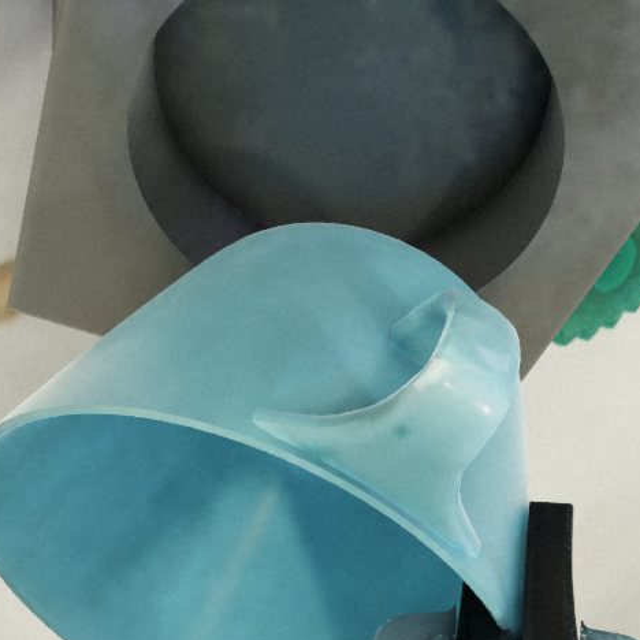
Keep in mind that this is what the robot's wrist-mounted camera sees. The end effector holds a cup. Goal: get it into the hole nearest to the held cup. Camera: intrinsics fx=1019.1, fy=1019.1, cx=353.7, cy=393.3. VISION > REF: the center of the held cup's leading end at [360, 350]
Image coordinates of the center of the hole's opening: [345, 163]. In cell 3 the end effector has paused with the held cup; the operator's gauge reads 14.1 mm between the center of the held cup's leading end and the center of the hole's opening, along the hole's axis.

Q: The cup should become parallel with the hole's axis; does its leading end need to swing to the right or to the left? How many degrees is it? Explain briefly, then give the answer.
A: Leading end at [360, 350]
50 mm back along its center line: [265, 544]
If it were straight, that would be at [347, 555]
The difference has a component of 83.0 px to the left
At about 5.85 px/mm, that's 83.0 / 5.85 = 14.2 mm
Its rear end leans asin(14.2 / 50) = 16° that way, so its leading end points to the right
=> left, 16 degrees
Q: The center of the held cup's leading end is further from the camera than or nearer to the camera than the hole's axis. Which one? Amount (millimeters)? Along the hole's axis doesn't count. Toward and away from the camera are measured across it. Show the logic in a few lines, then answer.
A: Leading end at [360, 350], hole at [345, 163]
Gap along the axis ≈ 14.1 mm
Pushed straight in, it lands at [363, 304]
Its miss has a component of 138.5 px further from the camera
Scale that way ≈ 3.98 px/mm
Offset = 138.5 / 3.98 = 34.8 mm
=> further, 34.8 mm
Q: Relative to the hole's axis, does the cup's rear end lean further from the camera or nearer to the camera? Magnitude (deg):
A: further, 2 degrees
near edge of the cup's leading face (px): [370, 224]
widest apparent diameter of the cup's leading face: 319 px
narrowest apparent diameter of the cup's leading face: 216 px
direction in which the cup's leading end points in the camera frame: [0.33, -0.70, 0.64]
